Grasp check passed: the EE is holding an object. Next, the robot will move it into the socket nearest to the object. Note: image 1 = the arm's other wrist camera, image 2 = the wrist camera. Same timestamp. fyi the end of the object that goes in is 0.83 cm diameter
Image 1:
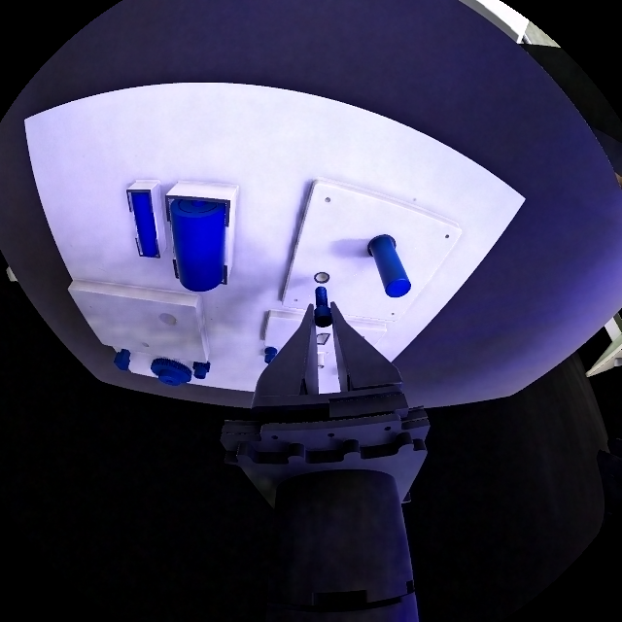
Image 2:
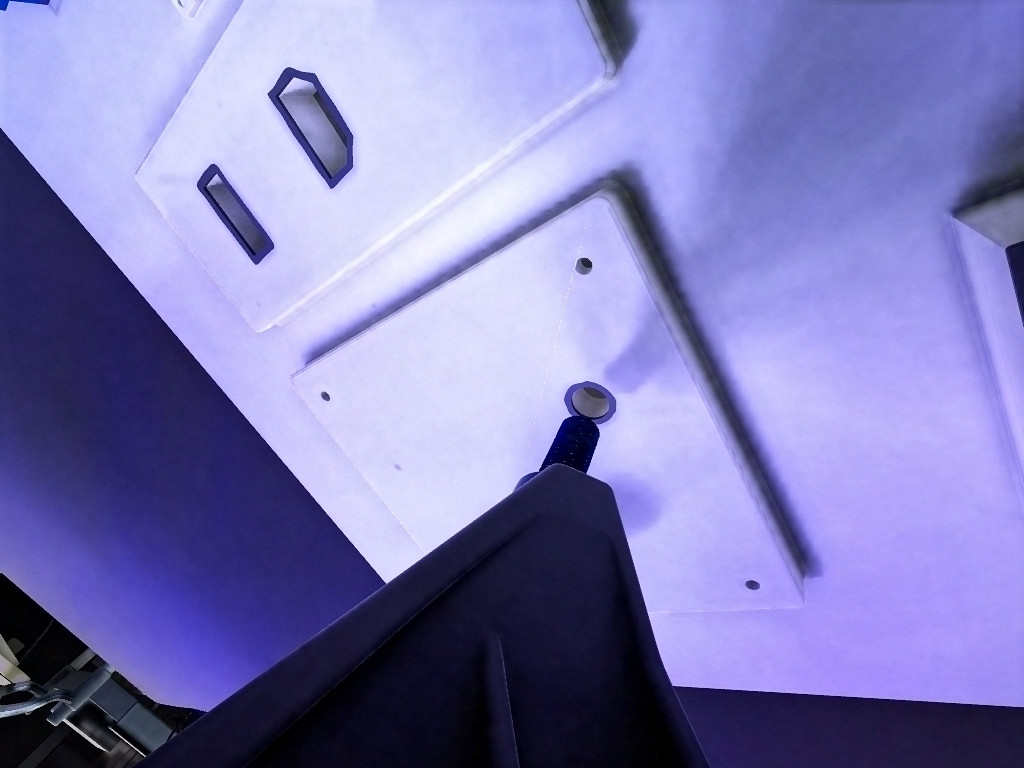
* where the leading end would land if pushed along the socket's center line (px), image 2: (594, 399)
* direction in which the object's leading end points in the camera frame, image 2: [0.37, -0.52, 0.77]
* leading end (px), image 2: (580, 430)
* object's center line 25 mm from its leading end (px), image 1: (323, 317)

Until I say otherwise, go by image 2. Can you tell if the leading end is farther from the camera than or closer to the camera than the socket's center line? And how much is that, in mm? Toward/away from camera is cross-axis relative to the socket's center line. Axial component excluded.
closer, 1.7 mm
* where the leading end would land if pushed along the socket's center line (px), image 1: (319, 278)

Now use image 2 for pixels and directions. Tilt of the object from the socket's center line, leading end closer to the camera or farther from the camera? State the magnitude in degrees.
closer, 1°
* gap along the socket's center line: 12.3 mm
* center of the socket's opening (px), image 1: (321, 277)
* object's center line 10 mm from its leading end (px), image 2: (566, 461)
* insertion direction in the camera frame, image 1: [-0.04, -0.77, 0.63]
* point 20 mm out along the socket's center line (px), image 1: (323, 297)
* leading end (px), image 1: (320, 290)
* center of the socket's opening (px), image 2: (589, 403)
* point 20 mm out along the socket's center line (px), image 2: (565, 458)
